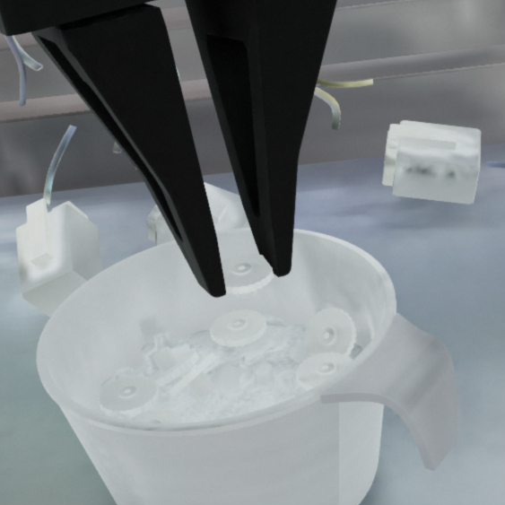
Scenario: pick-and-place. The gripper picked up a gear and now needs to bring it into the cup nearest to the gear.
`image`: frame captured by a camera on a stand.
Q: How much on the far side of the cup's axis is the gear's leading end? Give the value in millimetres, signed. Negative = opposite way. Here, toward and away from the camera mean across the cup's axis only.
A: -4.0
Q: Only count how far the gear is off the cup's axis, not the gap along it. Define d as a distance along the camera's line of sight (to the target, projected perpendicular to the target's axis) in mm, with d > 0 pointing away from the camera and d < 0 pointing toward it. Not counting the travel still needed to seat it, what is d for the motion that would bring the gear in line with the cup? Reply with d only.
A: 4.0
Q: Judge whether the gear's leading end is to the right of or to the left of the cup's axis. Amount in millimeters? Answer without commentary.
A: Right, 8.8 mm
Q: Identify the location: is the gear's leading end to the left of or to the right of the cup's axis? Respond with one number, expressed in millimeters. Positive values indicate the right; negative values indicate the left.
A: 8.8
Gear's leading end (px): (246, 293)
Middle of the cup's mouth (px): (215, 316)
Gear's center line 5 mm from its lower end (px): (243, 276)
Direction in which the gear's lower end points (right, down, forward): [0.12, 0.84, 0.53]
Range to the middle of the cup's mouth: 33.3 cm
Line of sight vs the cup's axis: 58.3 degrees
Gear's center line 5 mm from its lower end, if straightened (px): (243, 276)
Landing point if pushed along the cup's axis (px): (251, 317)
